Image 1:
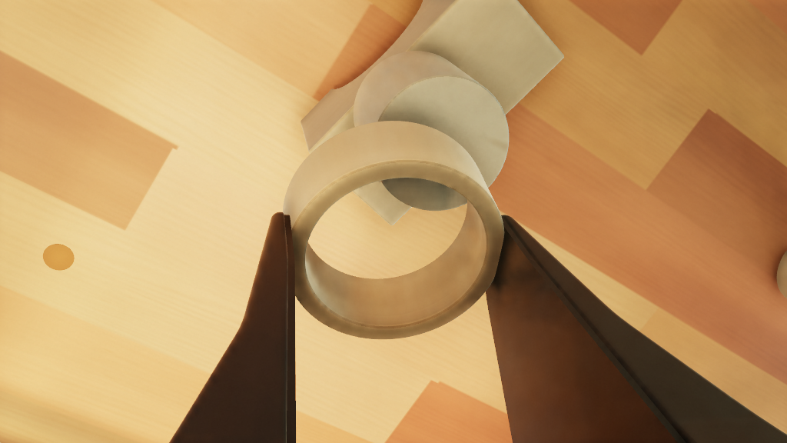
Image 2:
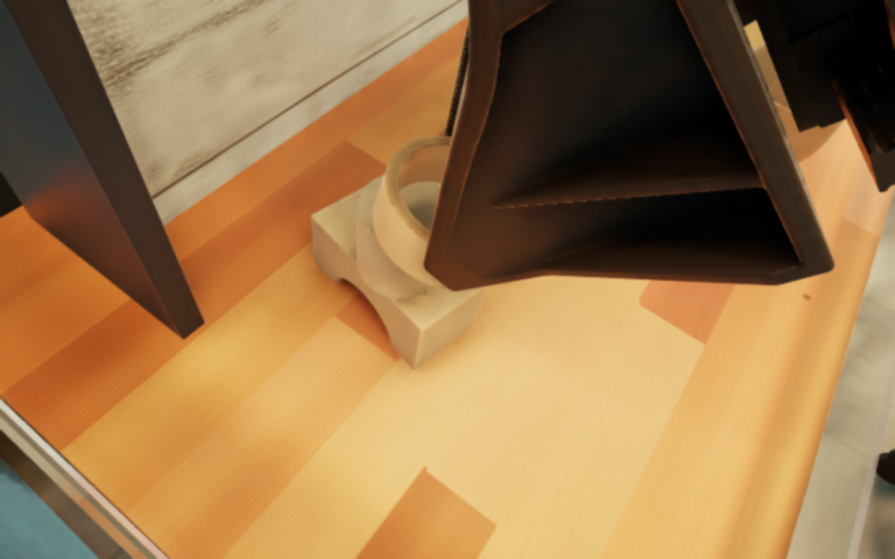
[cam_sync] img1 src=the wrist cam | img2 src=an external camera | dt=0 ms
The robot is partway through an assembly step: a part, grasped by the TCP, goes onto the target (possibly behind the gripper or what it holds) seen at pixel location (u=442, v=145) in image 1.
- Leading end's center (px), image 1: [385, 212]
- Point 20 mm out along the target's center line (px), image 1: [469, 178]
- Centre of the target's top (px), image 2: [406, 206]
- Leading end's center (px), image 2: [443, 228]
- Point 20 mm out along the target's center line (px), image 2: [411, 155]
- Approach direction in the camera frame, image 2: [-0.13, 0.57, 0.81]
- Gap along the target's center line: 0.7 cm
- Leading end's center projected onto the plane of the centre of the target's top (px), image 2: [440, 243]
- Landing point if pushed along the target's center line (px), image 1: [379, 199]
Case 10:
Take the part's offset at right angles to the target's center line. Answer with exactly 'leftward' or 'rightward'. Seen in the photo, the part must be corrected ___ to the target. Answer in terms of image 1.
rightward
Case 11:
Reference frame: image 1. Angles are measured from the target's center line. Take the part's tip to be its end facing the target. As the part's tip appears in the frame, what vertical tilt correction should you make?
Tip tilted down
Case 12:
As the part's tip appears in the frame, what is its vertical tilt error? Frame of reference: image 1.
Tip tilted up
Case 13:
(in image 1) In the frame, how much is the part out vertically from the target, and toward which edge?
11 mm, toward the bottom edge
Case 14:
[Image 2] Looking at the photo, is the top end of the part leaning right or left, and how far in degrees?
Right, 11°
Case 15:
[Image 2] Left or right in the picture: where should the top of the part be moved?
Left
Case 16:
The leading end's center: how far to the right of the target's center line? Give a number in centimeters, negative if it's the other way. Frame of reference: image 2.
+1.2
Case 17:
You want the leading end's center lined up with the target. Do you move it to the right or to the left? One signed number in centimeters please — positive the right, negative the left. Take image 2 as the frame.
-1.2
